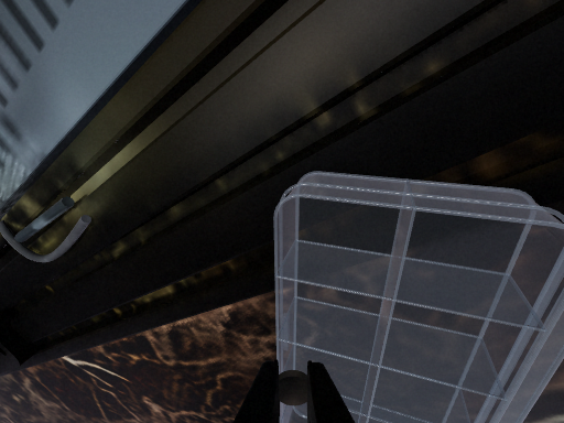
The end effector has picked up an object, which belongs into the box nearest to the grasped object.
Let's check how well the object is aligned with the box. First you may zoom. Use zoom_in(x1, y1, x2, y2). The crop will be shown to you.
zoom_in(170, 133, 460, 423)
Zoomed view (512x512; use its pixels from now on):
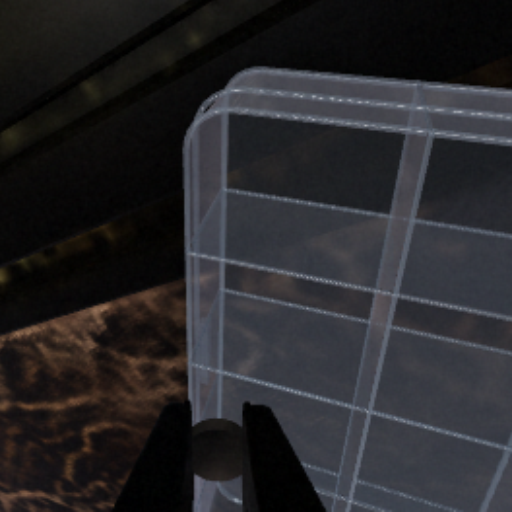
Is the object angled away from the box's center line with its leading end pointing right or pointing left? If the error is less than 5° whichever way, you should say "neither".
left
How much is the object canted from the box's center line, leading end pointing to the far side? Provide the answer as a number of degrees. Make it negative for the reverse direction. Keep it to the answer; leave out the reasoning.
11
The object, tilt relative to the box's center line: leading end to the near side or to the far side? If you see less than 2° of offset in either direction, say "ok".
far side
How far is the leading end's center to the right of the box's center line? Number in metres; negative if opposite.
-0.0090
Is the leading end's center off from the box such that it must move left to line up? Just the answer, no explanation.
no
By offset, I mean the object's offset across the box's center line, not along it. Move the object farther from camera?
No
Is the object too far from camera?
Yes
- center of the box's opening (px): (271, 433)
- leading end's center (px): (217, 438)
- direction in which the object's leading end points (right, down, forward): [0.05, -0.29, 0.96]
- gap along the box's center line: 0.0022 m
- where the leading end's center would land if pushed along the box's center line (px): (220, 428)
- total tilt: 17°
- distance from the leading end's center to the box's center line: 0.0098 m
